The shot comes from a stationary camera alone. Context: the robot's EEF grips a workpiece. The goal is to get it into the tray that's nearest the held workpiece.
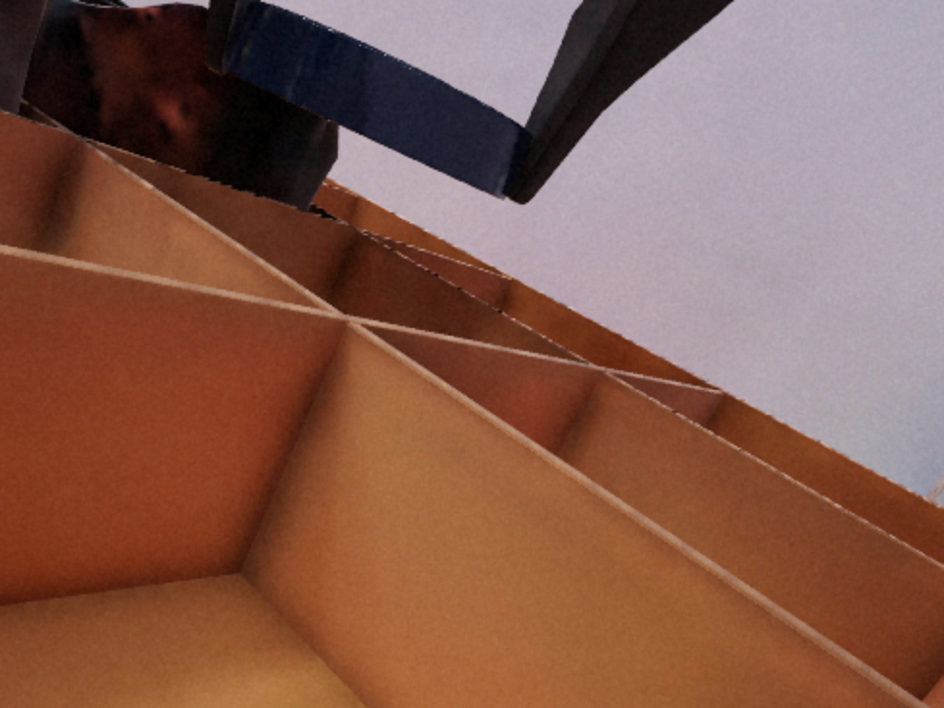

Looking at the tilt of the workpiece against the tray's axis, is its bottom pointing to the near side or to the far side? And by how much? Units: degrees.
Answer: 0°
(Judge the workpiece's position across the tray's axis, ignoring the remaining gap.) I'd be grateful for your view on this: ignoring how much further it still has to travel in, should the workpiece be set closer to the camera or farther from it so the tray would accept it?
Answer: closer
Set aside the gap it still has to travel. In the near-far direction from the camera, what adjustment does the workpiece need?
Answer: Move it nearer the camera.
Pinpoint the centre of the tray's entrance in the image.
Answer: (354, 258)
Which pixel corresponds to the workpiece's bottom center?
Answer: (368, 137)
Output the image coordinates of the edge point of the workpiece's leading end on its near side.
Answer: (365, 137)
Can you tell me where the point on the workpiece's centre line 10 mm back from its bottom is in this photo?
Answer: (387, 90)
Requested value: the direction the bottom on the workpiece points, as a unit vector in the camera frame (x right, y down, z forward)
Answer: [-0.40, 0.86, 0.33]
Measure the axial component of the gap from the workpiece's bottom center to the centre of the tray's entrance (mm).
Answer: 22.7
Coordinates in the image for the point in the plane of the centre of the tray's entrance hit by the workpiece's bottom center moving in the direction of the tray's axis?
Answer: (328, 237)
